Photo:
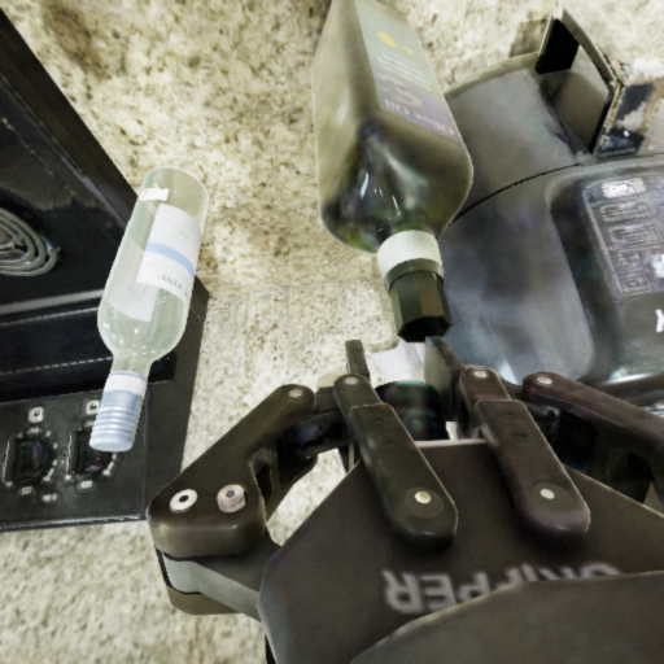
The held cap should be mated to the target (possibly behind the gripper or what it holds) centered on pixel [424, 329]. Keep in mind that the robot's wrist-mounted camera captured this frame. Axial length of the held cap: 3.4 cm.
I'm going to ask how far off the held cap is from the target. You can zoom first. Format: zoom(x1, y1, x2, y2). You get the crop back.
zoom(270, 270, 520, 520)
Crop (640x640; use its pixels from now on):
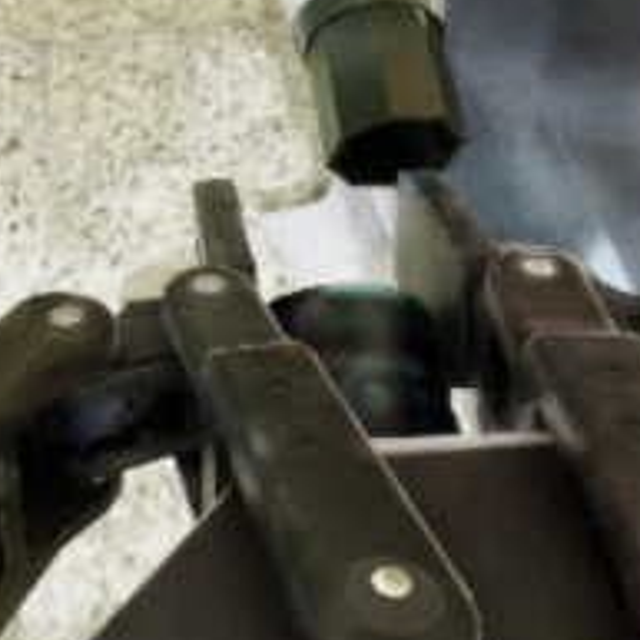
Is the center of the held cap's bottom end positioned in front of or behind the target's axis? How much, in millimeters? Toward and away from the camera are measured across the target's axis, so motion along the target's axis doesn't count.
in front, 6 mm
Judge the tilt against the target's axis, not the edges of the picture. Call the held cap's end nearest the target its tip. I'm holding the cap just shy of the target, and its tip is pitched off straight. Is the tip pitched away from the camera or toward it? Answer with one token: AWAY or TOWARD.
AWAY
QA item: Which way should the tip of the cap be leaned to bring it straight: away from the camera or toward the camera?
The tip should be leaned 8° toward the camera.
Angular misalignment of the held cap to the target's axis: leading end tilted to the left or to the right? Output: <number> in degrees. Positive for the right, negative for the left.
-1
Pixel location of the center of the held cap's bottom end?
(334, 334)
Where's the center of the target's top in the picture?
(396, 153)
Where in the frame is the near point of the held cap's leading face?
(320, 283)
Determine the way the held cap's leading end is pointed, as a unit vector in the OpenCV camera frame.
[-0.04, -0.76, 0.65]
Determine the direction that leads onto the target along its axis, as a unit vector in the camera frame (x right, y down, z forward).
[-0.06, -0.84, 0.54]
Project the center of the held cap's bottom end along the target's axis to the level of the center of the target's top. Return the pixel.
(305, 153)
